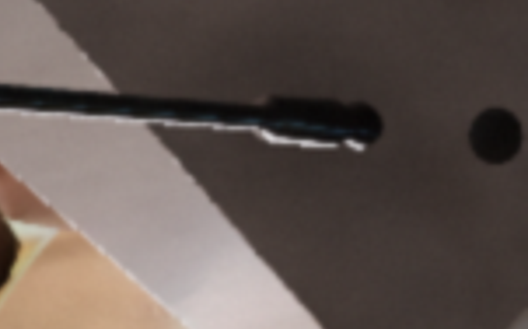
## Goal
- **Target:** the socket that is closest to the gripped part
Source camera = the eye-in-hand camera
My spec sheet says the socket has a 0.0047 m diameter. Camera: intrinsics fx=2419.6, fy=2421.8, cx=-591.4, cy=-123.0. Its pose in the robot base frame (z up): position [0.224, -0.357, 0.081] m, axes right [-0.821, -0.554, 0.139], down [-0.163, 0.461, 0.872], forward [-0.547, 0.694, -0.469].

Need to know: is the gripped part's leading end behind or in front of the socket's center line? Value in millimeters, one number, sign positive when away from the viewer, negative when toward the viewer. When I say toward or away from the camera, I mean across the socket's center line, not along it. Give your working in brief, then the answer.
Leading end at (370, 125), socket at (495, 135)
Gap along the axis ≈ 6.2 mm
Pushed straight in, it lands at (415, 133)
Its miss has a component of 79.5 px away from the viewer
Scale that way ≈ 11.2 px/mm
Offset = 79.5 / 11.2 = 7.1 mm
Answer: 7.1
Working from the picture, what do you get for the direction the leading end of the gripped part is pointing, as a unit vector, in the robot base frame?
[-1.00, -0.02, -0.06]
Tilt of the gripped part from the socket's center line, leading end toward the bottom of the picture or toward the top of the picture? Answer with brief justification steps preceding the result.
Leading end at (370, 125)
30 mm back along its center line: (129, 107)
If it were straight, that would be at (129, 83)
The difference has a component of 23.7 px toward the bottom of the picture
At about 13.35 px/mm, that's 23.7 / 13.35 = 1.8 mm
Its tail end leans asin(1.8 / 30) = 3° that way, so its leading end points toward the top of the picture
Answer: Up
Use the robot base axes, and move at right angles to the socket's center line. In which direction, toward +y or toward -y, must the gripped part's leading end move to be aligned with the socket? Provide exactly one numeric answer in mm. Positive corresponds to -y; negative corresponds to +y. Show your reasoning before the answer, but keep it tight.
Move toward the bottom of the picture ≈ -1.0 mm, along [0.00, 0.53, 0.85]
Move away from the viewer ≈ -7.1 mm, along [0.00, 0.85, -0.53]
y: -1.0 × 0.53 + -7.1 × 0.85 = -6.6 mm
Answer: 6.6
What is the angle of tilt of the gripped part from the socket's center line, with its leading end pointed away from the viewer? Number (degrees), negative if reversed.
1
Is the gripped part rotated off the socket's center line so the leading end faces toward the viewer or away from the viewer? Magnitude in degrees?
Away, 1°
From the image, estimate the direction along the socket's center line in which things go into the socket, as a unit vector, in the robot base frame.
[-1.00, 0.00, 0.00]
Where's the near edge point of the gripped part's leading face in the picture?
(390, 129)
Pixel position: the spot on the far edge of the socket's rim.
(469, 131)
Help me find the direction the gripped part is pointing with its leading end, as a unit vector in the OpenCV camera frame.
[0.82, 0.10, 0.56]
